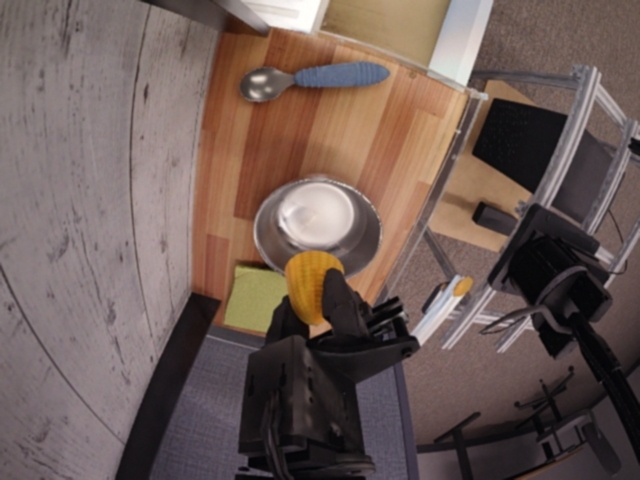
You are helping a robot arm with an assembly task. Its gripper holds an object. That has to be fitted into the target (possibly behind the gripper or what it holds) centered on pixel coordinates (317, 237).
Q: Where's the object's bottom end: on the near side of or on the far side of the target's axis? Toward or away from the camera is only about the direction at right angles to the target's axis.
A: Near side
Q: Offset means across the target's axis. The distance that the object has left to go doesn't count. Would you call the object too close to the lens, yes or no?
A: Yes
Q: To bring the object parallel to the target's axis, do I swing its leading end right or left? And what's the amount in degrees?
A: Right, 1.5°
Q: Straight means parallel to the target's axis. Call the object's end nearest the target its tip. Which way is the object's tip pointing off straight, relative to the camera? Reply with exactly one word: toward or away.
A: toward
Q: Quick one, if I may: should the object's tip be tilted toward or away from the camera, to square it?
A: Away
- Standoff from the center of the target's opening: 69.4 mm
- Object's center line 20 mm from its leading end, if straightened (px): [313, 294]
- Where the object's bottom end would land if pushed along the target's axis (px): [316, 225]
